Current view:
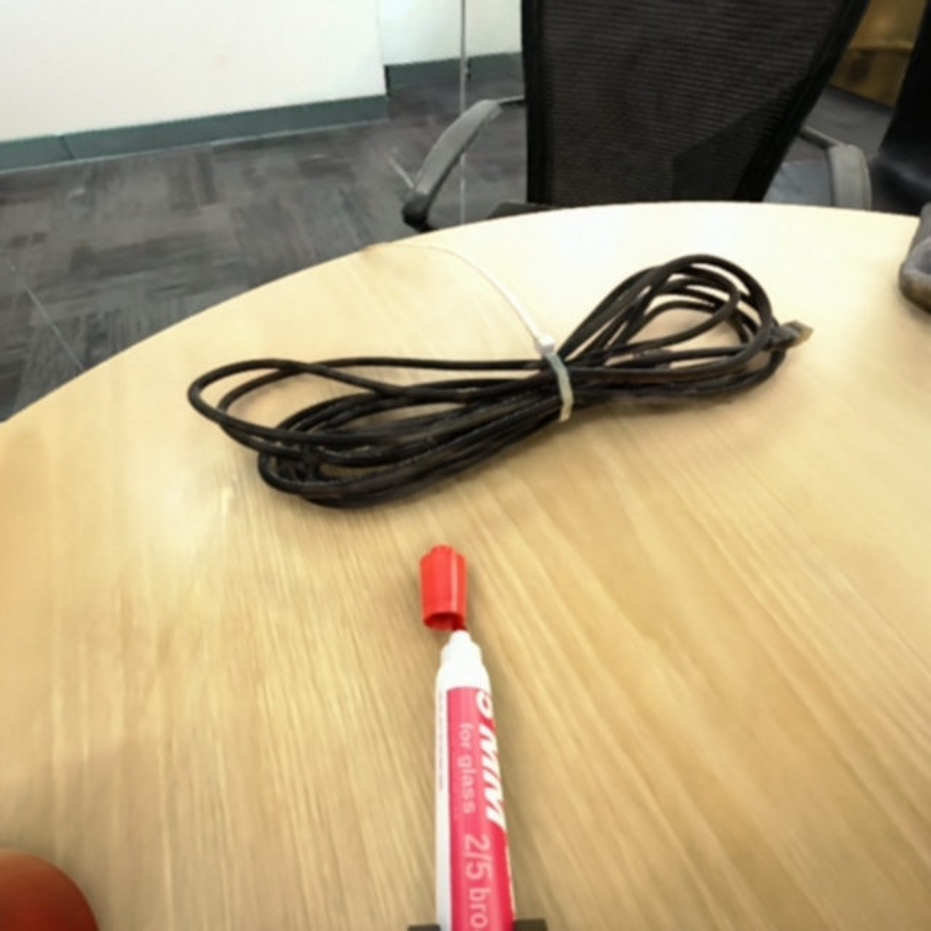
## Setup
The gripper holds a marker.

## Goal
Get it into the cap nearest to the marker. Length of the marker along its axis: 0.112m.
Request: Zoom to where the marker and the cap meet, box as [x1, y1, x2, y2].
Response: [370, 600, 520, 750]
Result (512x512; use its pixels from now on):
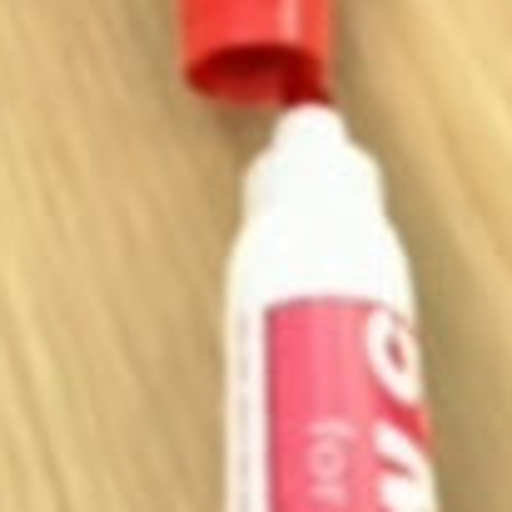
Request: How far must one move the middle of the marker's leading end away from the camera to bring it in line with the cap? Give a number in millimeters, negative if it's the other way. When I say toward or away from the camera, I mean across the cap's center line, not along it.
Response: 3.2
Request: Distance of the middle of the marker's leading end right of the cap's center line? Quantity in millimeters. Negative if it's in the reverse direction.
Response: 4.7
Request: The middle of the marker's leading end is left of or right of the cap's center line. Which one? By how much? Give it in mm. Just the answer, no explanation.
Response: 4.7 mm right
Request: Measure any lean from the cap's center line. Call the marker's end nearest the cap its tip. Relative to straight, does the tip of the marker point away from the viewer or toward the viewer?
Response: away
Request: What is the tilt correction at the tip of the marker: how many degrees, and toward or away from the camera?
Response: 16° toward the camera
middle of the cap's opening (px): [253, 73]
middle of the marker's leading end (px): [299, 74]
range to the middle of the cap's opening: 20.1 cm
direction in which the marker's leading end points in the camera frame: [-0.05, -0.54, 0.84]
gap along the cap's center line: 1.9 mm
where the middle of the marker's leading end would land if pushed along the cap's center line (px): [299, 57]
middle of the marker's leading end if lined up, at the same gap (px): [253, 90]
